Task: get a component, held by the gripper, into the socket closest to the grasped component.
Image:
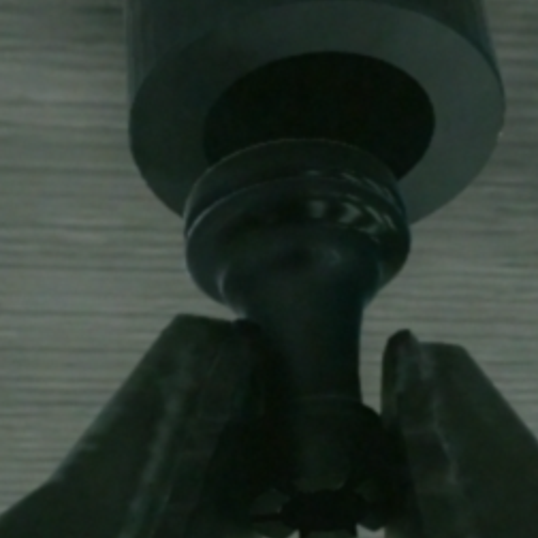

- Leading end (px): (293, 202)
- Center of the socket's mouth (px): (319, 133)
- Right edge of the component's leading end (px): (402, 189)
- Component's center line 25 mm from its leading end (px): (321, 484)
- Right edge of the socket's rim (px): (435, 119)
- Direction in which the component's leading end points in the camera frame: [-0.10, -0.80, 0.60]
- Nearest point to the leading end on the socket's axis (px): (328, 205)
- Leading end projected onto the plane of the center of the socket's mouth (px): (284, 130)
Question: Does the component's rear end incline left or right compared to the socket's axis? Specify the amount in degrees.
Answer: Left, 1°
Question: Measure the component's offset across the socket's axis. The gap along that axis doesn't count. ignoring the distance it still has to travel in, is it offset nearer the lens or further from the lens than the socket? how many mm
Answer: nearer the lens, 1 mm
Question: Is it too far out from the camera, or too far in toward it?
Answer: Too far in toward the camera, 1 mm.
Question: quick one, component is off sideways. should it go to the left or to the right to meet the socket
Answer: to the right
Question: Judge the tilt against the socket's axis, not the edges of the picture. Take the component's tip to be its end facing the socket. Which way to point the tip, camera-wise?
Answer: Away from the camera.
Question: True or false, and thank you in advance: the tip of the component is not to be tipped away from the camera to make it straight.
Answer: False
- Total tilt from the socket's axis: 4°
